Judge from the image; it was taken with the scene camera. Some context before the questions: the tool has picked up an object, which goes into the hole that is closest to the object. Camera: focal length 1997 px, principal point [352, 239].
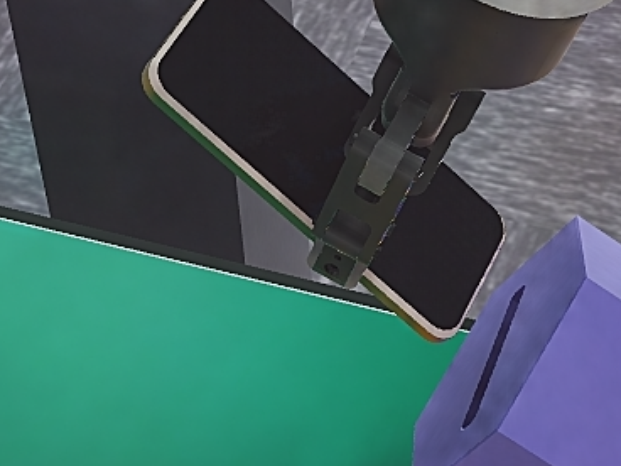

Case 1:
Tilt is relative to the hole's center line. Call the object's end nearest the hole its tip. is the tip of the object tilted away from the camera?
yes
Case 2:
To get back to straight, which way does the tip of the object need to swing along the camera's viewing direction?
Toward the camera
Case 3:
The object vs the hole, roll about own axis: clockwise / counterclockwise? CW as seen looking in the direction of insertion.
Clockwise
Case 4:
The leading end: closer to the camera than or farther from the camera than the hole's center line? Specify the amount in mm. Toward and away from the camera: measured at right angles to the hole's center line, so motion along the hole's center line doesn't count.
Unclear from this view: somewhere between 7 mm closer and 6 mm farther. I'd look again from closer, or from another side.
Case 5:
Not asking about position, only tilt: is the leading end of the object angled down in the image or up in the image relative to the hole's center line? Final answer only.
Down
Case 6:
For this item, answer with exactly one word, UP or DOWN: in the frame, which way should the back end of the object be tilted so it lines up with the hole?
DOWN
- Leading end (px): [478, 288]
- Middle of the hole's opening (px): [494, 355]
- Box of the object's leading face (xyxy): [446, 235, 507, 343]
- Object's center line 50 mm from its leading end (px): [389, 209]
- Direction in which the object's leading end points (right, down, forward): [0.73, 0.64, 0.22]
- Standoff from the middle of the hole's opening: 20 mm
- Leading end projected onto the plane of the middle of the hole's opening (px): [518, 314]
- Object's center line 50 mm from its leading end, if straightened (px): [377, 222]
